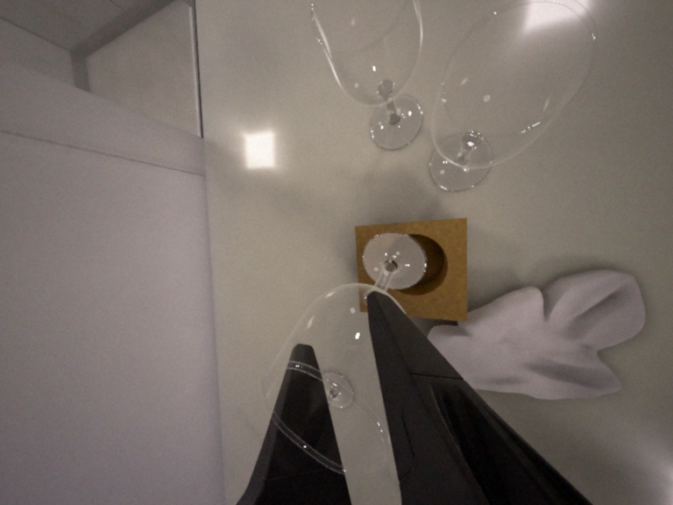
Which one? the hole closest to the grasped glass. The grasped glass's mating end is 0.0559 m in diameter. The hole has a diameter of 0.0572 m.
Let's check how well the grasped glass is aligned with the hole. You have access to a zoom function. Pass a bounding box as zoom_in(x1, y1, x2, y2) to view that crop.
zoom_in(240, 120, 550, 430)
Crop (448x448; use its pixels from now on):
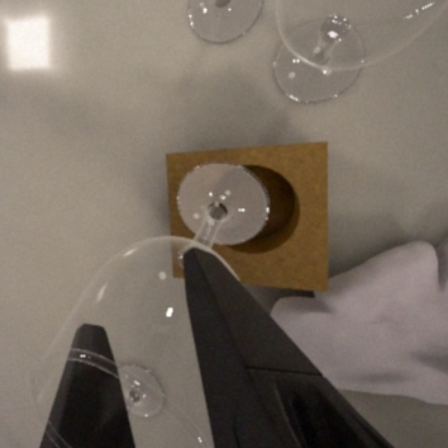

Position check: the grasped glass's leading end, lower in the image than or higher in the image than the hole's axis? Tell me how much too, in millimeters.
4.6 mm higher

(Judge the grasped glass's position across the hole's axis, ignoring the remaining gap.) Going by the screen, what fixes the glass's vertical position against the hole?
Bring it lower

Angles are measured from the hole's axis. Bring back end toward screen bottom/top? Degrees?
Toward screen top, 15°

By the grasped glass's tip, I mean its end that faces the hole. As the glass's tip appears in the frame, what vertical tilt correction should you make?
Tip tilted down
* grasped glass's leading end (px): [220, 203]
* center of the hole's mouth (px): [249, 210]
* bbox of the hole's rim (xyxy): [204, 164, 300, 253]
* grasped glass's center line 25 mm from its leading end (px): [212, 222]
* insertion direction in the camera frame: [0.39, -0.12, 0.91]
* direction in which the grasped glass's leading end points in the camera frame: [0.41, -0.37, 0.83]

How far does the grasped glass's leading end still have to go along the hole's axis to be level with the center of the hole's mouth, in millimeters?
Hard to tell when looking along the axis: probably 8 to 30 mm. A look from the side would settle it.
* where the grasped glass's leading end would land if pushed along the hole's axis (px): [223, 201]
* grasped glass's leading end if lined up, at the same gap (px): [248, 213]
